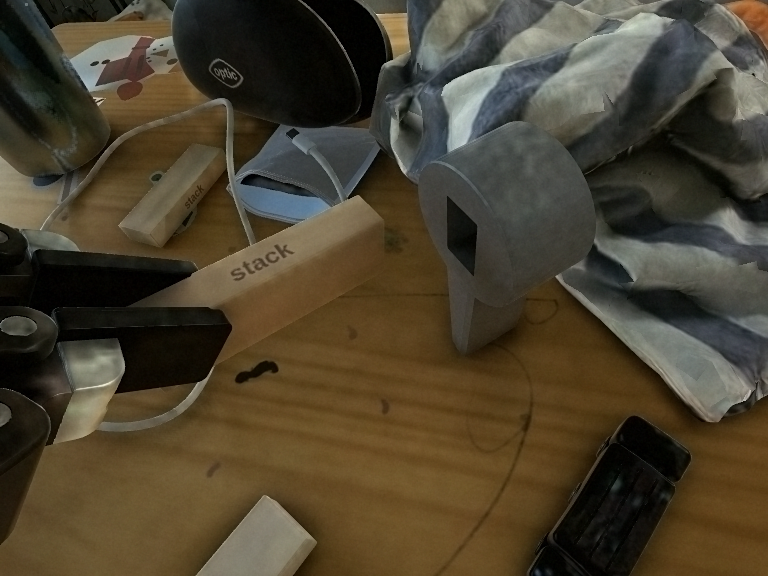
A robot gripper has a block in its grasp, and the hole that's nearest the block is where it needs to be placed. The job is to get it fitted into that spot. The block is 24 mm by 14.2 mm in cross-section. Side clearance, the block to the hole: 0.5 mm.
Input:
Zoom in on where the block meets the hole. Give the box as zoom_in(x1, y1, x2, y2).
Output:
zoom_in(90, 20, 480, 410)
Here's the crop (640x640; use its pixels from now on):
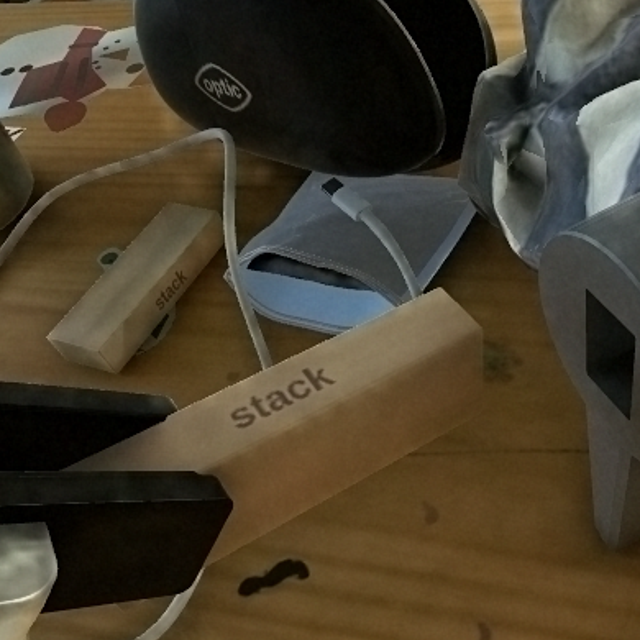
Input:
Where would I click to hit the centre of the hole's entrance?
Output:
(608, 357)
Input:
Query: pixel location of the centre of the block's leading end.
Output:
(463, 351)
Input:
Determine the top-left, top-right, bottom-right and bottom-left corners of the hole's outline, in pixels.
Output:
(585, 287), (636, 337), (630, 421), (586, 373)
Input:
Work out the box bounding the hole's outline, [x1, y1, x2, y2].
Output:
[585, 287, 636, 421]
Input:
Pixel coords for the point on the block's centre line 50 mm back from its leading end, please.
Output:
(226, 474)
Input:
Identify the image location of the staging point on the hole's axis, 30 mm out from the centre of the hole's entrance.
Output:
(474, 430)
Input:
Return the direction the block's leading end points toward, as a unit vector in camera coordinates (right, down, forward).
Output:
[0.81, -0.47, 0.35]
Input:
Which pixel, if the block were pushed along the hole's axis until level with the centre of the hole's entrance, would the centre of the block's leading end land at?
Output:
(559, 301)
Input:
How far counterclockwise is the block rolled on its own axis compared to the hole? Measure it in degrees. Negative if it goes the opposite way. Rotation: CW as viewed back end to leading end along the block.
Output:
-2
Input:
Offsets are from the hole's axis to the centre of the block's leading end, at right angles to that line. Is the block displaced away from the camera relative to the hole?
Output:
Yes
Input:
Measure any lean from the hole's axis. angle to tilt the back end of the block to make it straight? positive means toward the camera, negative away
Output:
-9°
